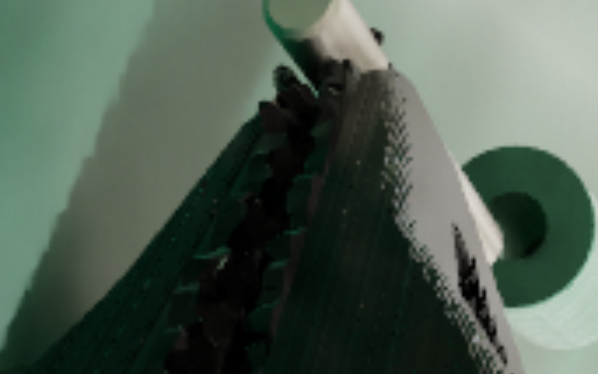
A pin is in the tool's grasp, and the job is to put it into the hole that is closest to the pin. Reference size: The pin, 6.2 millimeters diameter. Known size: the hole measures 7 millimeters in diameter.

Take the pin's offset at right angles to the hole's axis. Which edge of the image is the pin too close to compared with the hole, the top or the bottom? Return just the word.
bottom

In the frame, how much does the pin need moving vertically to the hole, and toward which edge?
2.9 mm, toward the top edge

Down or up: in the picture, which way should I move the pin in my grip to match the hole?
up

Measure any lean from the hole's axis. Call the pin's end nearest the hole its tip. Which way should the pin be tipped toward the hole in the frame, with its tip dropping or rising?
rising

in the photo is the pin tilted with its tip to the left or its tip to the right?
right

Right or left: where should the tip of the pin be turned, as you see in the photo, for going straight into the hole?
left

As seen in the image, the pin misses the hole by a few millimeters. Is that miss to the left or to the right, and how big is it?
To the left, 2.8 mm

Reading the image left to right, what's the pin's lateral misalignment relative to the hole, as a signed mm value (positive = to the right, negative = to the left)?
-2.8 mm

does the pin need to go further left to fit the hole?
no
